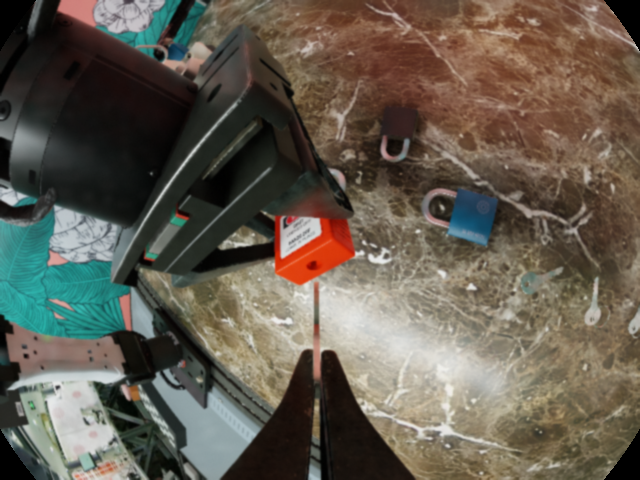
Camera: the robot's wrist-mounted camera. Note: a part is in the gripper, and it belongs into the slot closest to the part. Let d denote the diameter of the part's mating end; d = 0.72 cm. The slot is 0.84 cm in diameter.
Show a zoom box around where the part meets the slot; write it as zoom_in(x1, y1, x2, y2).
zoom_in(260, 230, 370, 340)
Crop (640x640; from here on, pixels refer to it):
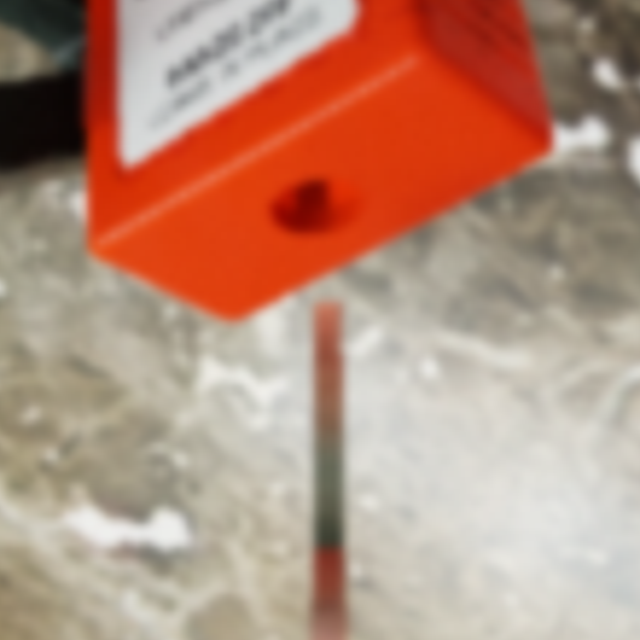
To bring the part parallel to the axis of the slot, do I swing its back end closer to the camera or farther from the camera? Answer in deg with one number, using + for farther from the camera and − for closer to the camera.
+18
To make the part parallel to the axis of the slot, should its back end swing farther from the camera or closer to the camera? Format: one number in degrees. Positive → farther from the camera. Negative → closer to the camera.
+18
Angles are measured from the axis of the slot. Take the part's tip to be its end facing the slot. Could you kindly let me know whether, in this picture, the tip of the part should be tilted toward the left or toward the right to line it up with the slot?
The tip should be tilted toward the left.
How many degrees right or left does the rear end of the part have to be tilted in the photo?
4° right.
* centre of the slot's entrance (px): (317, 207)
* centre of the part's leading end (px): (328, 311)
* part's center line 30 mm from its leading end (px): (330, 604)
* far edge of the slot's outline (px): (320, 233)
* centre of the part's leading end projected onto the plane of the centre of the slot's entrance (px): (315, 210)
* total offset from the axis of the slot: 0.4 mm
